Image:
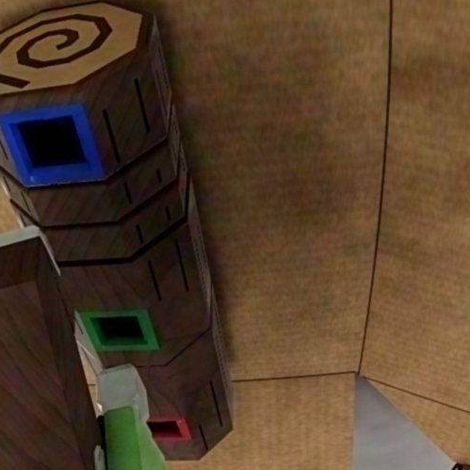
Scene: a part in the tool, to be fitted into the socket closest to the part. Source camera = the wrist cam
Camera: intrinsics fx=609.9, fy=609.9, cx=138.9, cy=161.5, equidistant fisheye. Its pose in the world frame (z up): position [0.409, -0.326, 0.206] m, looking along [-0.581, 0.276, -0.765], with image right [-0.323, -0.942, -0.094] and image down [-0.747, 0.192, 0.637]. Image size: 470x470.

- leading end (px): (120, 374)
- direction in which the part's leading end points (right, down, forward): [-0.08, -0.49, 0.87]

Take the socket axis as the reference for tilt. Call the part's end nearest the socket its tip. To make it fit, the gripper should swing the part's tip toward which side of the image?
Right

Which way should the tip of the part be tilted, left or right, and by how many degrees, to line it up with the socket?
Right, 9 degrees

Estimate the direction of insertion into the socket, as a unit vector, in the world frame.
[0.00, 0.00, -1.00]

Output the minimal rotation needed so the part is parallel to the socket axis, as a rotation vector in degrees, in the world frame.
[-13, -6, 0]
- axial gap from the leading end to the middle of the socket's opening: 13 mm

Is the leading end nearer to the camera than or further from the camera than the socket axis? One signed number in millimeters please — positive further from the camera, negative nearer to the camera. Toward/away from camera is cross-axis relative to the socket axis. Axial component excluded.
3

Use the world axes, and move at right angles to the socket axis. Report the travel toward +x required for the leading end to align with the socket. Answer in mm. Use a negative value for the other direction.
4

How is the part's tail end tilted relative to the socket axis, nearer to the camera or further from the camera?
nearer

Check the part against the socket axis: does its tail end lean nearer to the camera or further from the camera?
nearer
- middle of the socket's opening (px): (119, 331)
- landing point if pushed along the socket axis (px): (125, 338)
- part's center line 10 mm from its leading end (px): (122, 400)

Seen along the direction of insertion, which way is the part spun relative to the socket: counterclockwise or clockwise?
It's spun counterclockwise.

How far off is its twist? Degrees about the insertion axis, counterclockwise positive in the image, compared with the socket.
+5
